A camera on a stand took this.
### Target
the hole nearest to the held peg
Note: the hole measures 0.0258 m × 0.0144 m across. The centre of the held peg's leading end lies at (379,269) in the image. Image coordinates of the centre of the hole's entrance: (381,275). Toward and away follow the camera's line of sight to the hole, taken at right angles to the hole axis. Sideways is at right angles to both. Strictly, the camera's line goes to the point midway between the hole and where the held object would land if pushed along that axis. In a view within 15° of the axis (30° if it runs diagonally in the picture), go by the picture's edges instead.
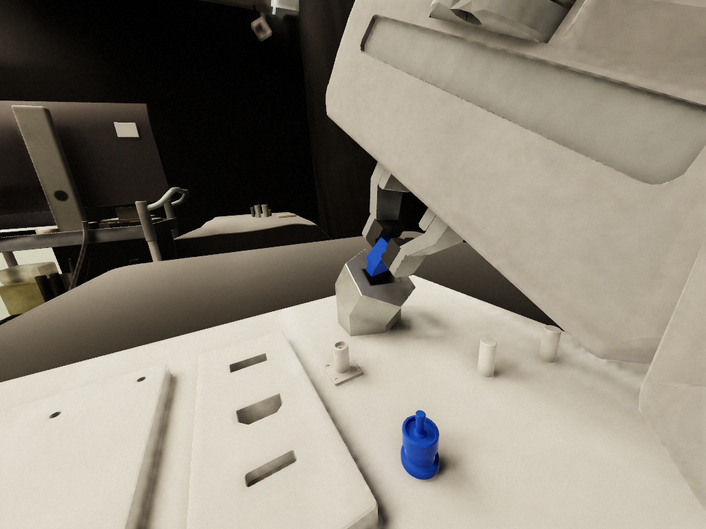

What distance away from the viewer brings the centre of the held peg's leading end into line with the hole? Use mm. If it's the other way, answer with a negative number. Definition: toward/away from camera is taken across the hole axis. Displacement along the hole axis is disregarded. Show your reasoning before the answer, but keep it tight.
Leading end at (379,269), hole at (381,275)
Gap along the axis ≈ 7.6 mm
Pushed straight in, it lands at (374,276)
Its miss has a component of 4.7 px toward the viewer
Scale that way ≈ 0.94 px/mm
Offset = 4.7 / 0.94 = 5.0 mm
Answer: +5.0
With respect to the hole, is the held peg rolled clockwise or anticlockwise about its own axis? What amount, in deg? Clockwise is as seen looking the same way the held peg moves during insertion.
10° anticlockwise
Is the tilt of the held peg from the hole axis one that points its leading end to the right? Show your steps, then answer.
Leading end at (379,269)
10 mm back along its center line: (383,258)
If it were straight, that would be at (385,258)
The difference has a component of 1.8 px to the left
At about 1.59 px/mm, that's 1.8 / 1.59 = 1.1 mm
Its rear end leans asin(1.1 / 10) = 6° that way, so its leading end points to the right
Answer: yes
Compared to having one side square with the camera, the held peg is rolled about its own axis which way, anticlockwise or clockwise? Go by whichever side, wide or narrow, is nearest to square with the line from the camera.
clockwise
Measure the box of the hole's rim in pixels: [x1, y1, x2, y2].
[361, 266, 400, 285]
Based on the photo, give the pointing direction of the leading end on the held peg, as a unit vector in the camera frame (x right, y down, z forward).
[-0.23, 0.70, 0.68]
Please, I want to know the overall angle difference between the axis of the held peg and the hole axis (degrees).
7
